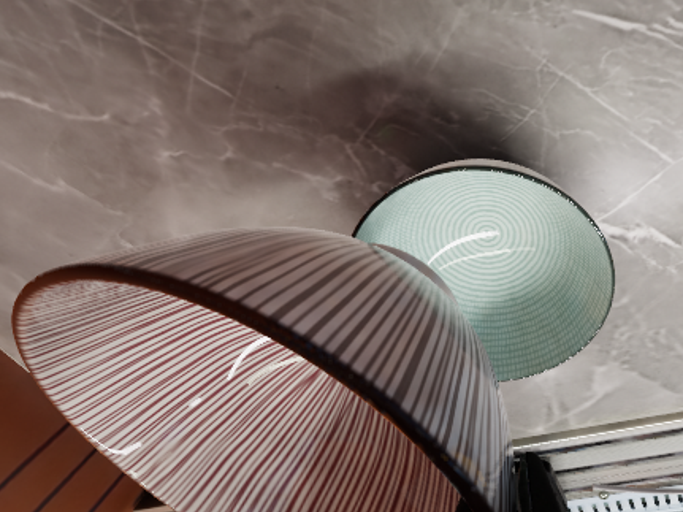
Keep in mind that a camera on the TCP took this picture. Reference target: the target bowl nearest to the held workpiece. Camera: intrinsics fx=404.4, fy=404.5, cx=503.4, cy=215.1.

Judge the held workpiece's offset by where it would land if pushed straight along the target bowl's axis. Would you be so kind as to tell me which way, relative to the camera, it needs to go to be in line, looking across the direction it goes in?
Away from the camera
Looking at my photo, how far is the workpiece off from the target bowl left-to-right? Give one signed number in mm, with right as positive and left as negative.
-30 mm
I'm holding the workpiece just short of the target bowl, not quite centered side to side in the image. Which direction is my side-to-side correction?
Rightward.
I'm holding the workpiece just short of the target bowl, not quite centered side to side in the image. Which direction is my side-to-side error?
Leftward.
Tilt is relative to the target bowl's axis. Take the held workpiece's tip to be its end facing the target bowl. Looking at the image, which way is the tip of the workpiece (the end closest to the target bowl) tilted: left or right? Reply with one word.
right
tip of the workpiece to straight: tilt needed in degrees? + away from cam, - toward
+5°
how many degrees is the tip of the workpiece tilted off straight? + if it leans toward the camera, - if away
+5°
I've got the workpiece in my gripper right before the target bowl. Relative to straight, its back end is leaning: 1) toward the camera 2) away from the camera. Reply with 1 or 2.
2
